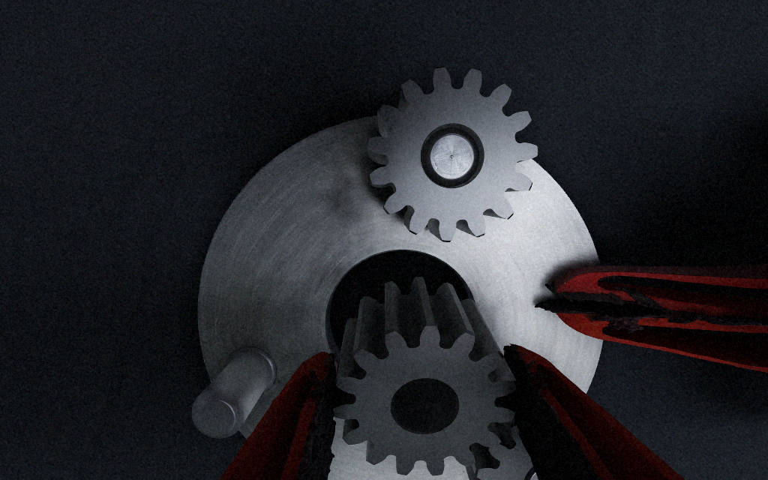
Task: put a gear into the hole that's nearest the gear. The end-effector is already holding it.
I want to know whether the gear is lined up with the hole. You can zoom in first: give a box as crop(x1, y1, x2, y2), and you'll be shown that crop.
crop(250, 200, 520, 470)
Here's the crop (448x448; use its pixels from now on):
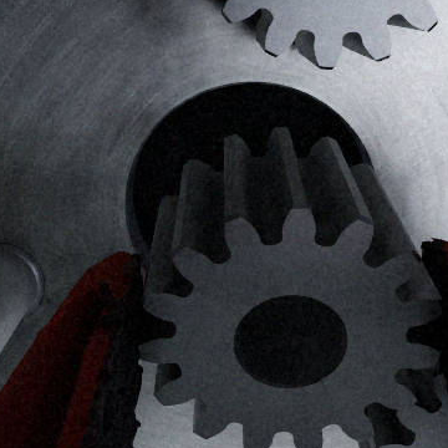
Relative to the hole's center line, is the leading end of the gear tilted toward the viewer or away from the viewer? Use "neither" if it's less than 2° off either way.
Toward
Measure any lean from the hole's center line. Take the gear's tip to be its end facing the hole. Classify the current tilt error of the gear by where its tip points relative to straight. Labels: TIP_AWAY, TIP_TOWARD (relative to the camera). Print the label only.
TIP_TOWARD
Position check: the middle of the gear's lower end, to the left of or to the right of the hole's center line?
Right
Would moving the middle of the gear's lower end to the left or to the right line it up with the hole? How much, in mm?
Left, 3 mm
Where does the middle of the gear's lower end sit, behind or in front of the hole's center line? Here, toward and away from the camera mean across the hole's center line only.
Behind
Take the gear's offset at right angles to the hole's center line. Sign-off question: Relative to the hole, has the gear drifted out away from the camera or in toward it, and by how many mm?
Out away from the camera, 1 mm
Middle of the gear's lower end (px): [274, 235]
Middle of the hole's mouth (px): [251, 207]
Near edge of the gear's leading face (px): [255, 127]
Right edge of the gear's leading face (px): [392, 217]
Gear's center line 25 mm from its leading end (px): [290, 339]
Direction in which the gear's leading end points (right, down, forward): [0.00, -0.29, 0.96]
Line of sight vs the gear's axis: 33.7°
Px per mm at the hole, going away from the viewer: 4.7
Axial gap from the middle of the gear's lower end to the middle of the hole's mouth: 14 mm
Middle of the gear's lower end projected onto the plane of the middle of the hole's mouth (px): [268, 207]
